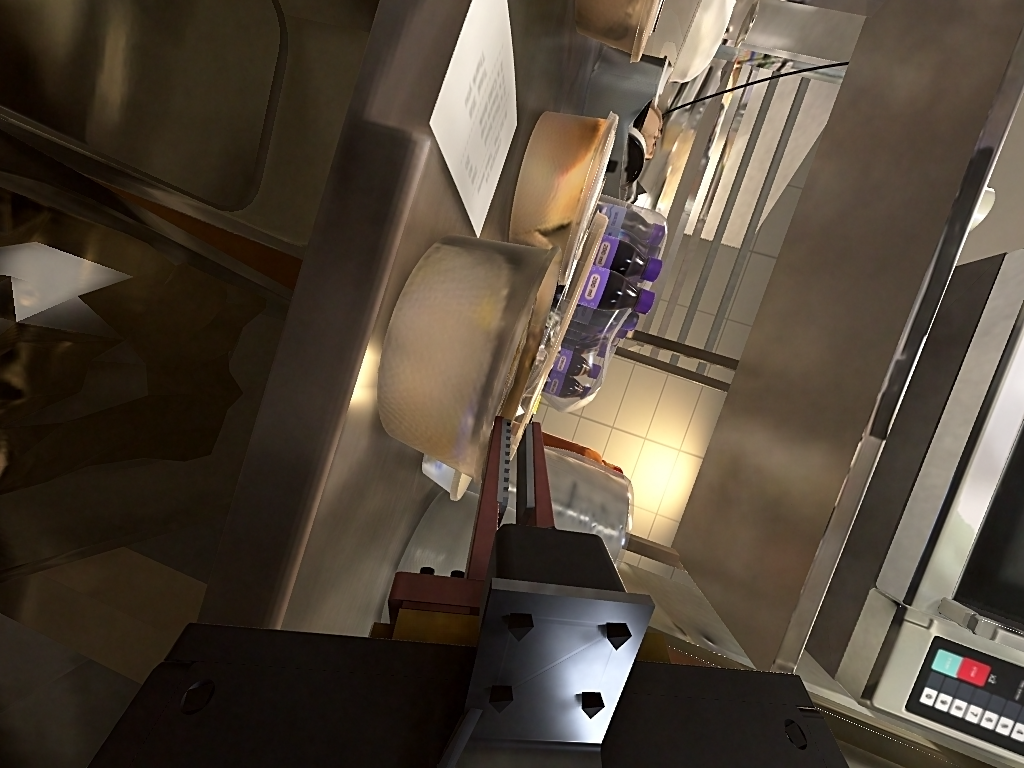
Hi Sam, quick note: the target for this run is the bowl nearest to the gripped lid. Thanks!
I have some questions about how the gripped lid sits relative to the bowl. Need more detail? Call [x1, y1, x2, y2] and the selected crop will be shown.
[250, 0, 830, 580]
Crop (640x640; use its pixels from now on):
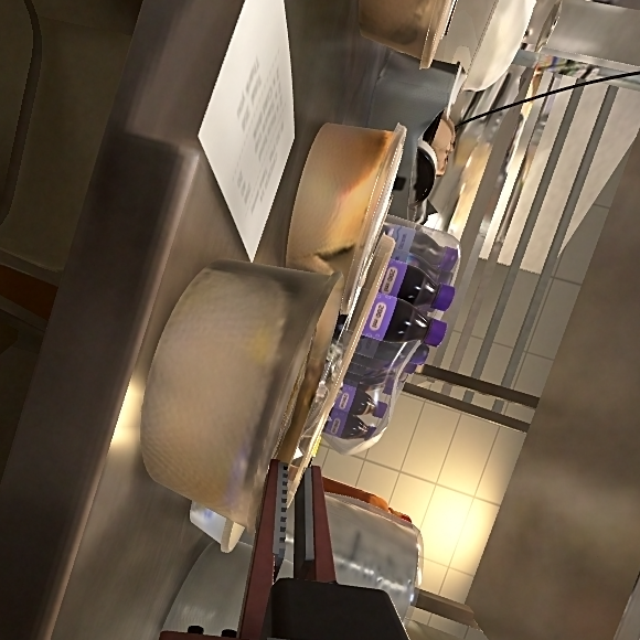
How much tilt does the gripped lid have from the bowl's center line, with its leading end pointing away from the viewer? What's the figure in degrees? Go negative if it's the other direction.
-1
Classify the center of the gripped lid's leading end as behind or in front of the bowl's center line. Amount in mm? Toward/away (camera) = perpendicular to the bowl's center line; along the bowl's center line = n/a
Unclear from this view: probably between 12.0 mm in front and 15.0 mm behind. I'd look again from closer, or from another side.
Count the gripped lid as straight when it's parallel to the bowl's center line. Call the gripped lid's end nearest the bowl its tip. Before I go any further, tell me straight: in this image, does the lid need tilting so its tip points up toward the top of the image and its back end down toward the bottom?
No
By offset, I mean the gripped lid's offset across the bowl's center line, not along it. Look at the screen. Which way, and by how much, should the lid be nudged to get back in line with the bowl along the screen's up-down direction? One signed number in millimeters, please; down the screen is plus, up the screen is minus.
+20.2 mm
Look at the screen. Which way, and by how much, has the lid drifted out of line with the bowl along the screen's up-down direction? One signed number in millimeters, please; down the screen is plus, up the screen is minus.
-20.2 mm
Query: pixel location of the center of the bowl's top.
(302, 409)
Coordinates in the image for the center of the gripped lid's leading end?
(327, 378)
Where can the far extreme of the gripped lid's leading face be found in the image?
(327, 383)
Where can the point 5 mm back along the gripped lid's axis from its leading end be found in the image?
(335, 382)
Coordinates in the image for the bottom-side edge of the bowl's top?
(262, 528)
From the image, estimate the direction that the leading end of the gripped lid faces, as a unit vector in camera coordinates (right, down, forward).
[-0.93, -0.37, 0.08]
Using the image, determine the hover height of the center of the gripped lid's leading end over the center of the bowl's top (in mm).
7.7
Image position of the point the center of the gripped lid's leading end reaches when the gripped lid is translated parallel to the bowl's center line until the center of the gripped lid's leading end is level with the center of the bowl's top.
(314, 374)
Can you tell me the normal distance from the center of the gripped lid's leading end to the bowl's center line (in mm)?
20.4
